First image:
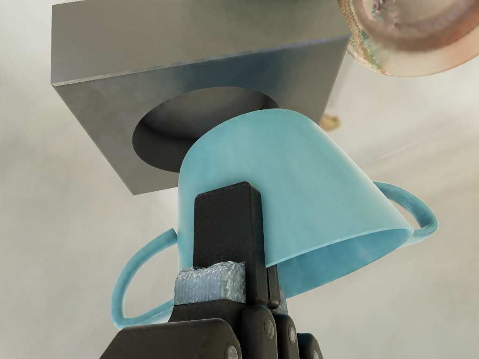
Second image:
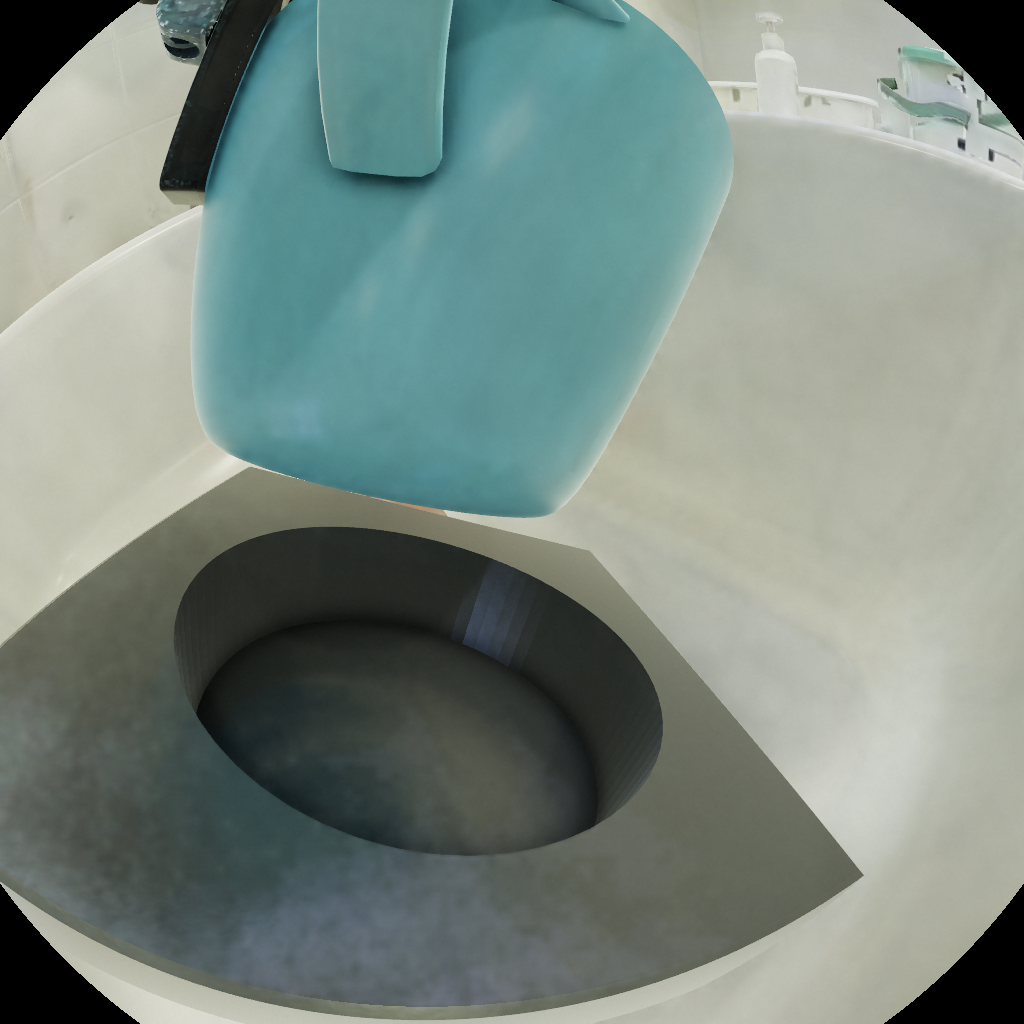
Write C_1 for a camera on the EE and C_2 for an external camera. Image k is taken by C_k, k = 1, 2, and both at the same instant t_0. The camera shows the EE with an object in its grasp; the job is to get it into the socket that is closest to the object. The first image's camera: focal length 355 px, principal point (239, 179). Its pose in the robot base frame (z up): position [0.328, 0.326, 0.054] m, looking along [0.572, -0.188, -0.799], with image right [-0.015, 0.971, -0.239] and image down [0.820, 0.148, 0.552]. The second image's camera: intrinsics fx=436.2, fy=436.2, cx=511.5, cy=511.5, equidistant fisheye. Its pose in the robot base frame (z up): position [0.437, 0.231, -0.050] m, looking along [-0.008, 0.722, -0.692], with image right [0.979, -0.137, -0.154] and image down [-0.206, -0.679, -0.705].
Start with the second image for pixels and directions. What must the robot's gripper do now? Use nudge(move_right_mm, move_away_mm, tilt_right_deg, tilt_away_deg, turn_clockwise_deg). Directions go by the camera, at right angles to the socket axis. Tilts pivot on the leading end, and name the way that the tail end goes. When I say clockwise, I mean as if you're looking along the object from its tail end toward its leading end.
nudge(15.1, -15.0, 2, -6, 0)
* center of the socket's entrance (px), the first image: (210, 137)
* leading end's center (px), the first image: (246, 151)
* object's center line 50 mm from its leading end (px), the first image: (284, 246)
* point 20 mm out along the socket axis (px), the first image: (216, 169)
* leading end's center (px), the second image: (380, 467)
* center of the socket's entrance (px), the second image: (431, 628)
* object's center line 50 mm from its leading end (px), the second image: (454, 214)
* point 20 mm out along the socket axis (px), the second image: (462, 517)
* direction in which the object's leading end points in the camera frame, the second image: [-0.25, 0.96, 0.14]
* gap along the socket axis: 20.7 mm
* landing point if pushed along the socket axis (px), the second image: (358, 568)
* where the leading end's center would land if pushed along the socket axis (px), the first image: (237, 116)

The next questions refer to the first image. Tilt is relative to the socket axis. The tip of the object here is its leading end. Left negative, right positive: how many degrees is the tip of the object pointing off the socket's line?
-7°

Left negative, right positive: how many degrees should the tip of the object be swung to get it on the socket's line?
7°
